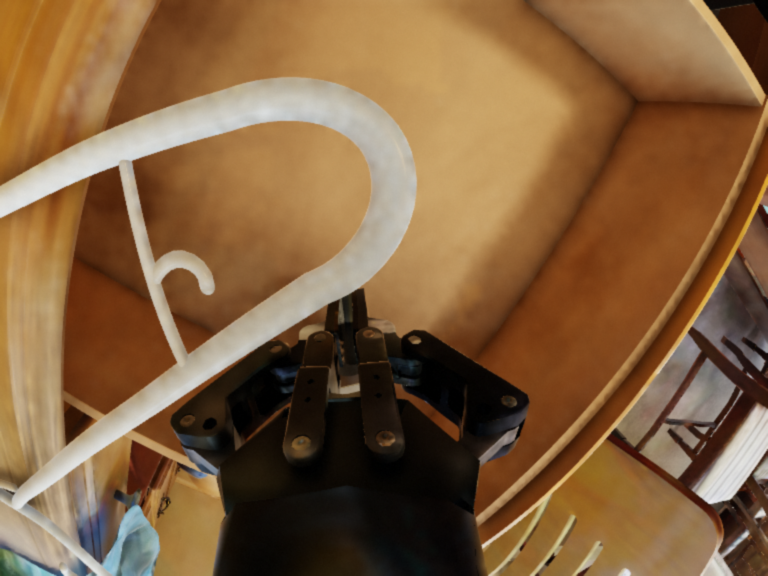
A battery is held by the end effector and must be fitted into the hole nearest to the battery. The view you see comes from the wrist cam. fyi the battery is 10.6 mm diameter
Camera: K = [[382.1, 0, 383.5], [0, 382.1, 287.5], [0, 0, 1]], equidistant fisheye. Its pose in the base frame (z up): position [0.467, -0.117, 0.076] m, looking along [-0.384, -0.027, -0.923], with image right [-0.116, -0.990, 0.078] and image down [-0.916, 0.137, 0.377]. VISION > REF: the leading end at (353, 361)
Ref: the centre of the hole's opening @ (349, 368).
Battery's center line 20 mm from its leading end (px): (350, 329)
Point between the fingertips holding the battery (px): (348, 305)
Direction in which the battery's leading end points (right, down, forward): [0.05, 0.96, 0.29]
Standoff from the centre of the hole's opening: 0.0030 m
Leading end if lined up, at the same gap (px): (348, 364)
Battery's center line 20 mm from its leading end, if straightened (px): (350, 331)
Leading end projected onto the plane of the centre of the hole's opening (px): (353, 366)
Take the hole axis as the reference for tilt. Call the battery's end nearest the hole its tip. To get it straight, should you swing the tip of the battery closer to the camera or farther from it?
farther
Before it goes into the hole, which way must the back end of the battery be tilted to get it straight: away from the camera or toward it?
The back end must be tilted 5° toward the camera.
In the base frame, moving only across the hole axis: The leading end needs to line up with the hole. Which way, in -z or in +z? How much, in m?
+z, 0.0022 m
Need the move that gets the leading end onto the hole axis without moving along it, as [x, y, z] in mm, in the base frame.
[0.2, 2.6, 2.2]
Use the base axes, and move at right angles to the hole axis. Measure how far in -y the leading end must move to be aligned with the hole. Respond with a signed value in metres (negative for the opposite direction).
-0.0026
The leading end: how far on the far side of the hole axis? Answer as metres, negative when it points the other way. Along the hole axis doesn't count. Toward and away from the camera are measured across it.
+0.0021
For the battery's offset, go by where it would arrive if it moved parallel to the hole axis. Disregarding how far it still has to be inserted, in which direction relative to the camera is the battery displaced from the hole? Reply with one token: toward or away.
away
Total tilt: 5°
